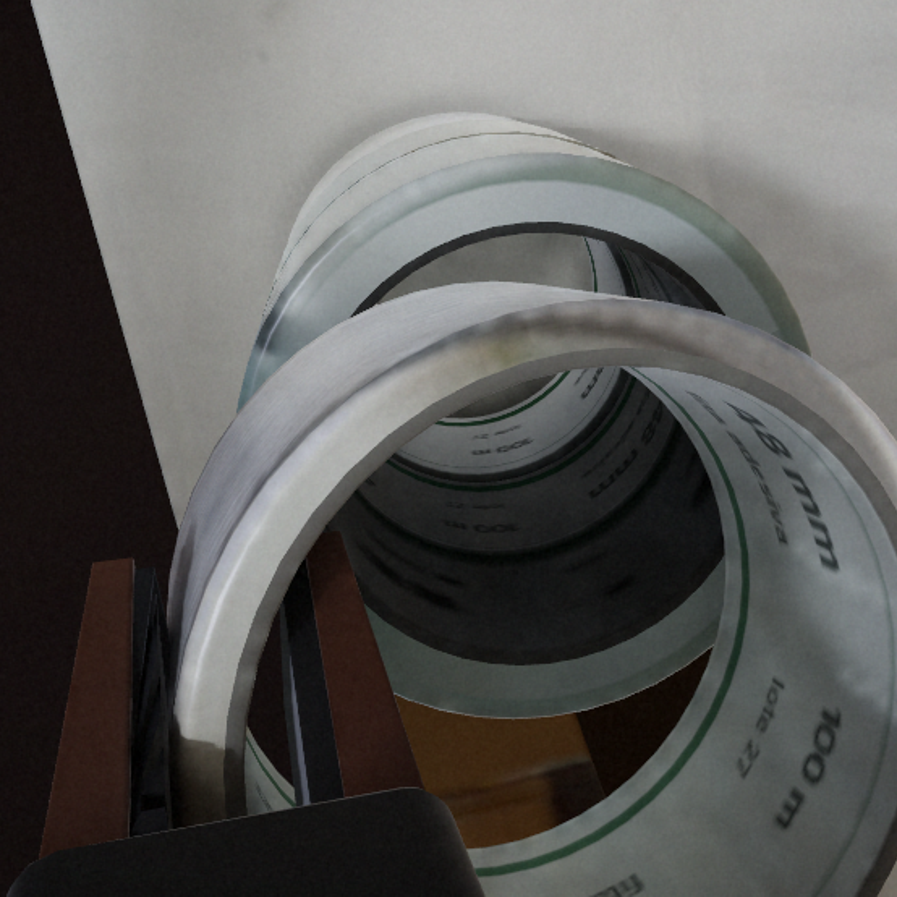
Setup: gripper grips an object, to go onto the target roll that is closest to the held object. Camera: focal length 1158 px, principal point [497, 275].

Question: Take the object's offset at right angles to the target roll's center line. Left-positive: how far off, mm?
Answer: 14.7 mm
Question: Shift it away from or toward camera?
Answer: Toward
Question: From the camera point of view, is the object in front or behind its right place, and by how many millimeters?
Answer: Behind, 3.2 mm
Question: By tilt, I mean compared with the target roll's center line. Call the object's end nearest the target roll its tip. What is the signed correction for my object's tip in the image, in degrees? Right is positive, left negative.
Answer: 11.4°
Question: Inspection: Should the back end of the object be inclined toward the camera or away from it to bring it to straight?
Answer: The back end should be inclined 5.4° away from the camera.
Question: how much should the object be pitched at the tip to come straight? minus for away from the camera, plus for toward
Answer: +5.4°
